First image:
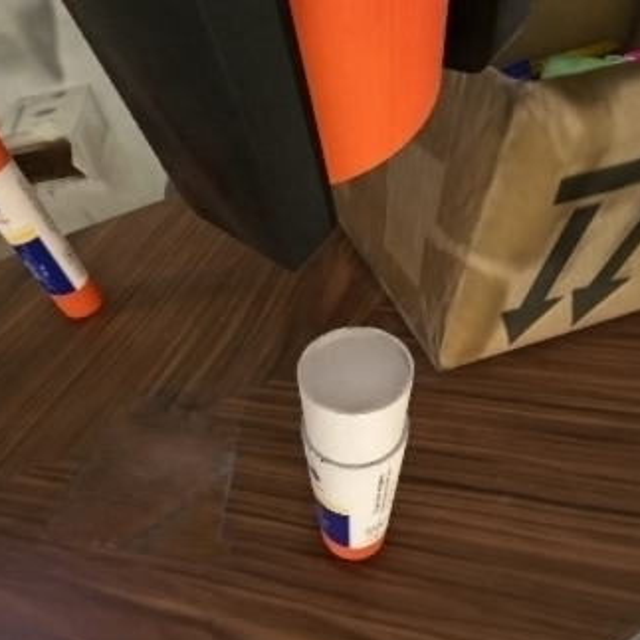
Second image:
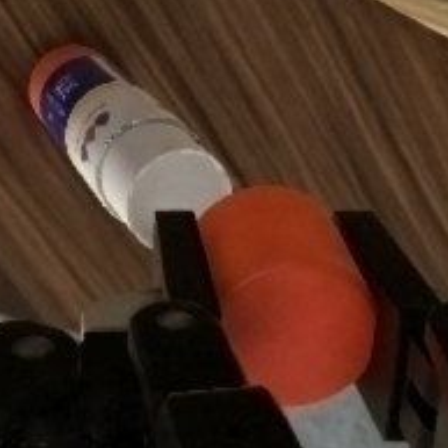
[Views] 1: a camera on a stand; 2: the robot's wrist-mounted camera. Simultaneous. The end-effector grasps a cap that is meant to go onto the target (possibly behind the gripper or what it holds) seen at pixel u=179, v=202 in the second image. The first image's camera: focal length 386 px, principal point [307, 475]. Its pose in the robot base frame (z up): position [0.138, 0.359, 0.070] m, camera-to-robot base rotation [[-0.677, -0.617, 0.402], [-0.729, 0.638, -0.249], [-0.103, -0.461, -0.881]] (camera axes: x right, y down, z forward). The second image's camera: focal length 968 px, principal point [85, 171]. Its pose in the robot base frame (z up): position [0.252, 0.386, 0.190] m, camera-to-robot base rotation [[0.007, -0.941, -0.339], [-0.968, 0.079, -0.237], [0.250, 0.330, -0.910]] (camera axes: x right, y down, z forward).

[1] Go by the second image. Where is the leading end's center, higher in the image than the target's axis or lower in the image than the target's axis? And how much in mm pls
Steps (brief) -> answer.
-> Leading end at [261, 254], target at [179, 202]
Gap along the axis ≈ 40.4 mm
Pushed straight on, it lands at [181, 176]
Its miss has a component of 25.9 px toward the top of the picture
Scale that way ≈ 4.42 px/mm
Offset = 25.9 / 4.42 = 5.9 mm
=> 5.9 mm higher

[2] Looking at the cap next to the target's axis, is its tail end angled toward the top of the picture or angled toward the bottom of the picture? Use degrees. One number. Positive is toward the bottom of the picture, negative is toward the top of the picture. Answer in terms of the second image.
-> +5

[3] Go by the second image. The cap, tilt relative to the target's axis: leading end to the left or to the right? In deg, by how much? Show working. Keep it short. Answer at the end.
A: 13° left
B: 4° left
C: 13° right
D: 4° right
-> Leading end at [261, 254]
20 mm back along its center line: [285, 320]
If it were straight, that would be at [315, 307]
The difference has a component of 27.0 px to the left
At about 6.01 px/mm, that's 27.0 / 6.01 = 4.5 mm
Its tail end leans asin(4.5 / 20) = 13° that way, so its leading end points to the right
=> C

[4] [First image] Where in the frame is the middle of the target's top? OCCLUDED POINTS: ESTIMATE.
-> [354, 367]

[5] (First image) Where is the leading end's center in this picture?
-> [321, 100]

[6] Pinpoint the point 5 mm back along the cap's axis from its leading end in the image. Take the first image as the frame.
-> [313, 45]

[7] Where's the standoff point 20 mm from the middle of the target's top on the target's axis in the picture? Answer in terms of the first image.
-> [355, 278]

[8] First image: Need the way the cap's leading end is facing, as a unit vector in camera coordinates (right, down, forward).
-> [0.20, 0.25, 0.95]

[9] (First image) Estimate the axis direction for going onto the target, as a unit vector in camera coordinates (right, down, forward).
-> [0.10, 0.46, 0.88]

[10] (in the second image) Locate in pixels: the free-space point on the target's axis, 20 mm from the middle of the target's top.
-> [214, 239]

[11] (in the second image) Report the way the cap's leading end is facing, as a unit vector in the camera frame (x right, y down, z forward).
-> [-0.03, -0.42, 0.91]

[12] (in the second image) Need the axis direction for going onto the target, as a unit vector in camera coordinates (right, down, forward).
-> [-0.25, -0.33, 0.91]

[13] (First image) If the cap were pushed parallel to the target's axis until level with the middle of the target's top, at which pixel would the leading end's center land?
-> [334, 353]
